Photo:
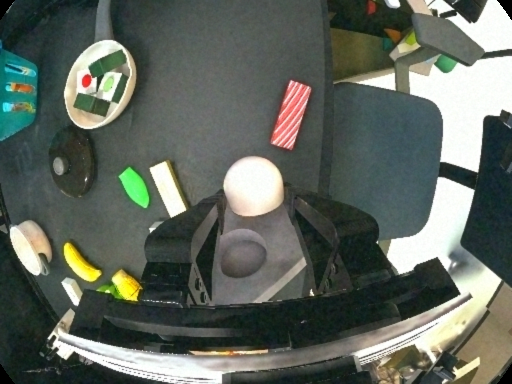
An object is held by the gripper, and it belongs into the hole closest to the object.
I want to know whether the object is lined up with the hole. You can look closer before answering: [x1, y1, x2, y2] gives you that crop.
[180, 140, 370, 330]
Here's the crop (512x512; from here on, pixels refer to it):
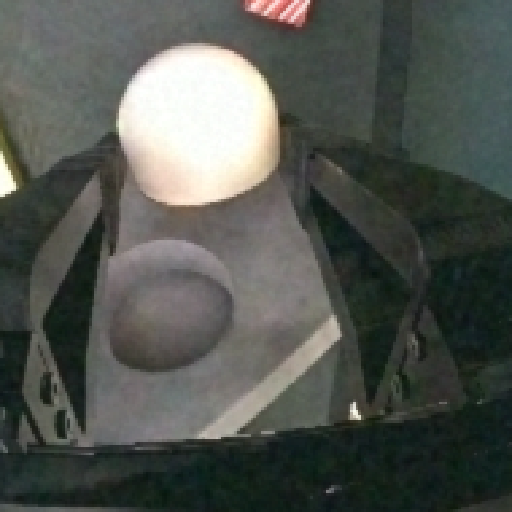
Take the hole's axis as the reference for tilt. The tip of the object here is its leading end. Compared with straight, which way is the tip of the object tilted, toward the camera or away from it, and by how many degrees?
Toward the camera, 22°
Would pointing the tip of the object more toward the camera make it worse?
Yes
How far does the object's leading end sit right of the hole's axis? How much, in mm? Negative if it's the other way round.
23.8
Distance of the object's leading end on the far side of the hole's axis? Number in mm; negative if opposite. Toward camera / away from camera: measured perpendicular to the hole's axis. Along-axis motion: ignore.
16.3
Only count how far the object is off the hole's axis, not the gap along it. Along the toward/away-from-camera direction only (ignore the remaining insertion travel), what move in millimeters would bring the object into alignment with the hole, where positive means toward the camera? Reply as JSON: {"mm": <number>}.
{"mm": 16.3}
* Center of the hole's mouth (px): (160, 302)
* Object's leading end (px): (209, 167)
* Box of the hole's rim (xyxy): [90, 239, 234, 372]
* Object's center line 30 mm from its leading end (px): (182, 56)
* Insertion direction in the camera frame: [0.15, 0.65, 0.74]
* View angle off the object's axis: 62°
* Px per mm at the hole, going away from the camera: 3.2
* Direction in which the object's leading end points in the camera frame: [0.21, 0.88, 0.43]
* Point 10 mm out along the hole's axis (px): (152, 286)
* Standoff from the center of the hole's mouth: 28.5 mm
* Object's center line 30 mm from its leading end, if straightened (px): (188, 81)
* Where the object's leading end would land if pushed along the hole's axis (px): (223, 228)
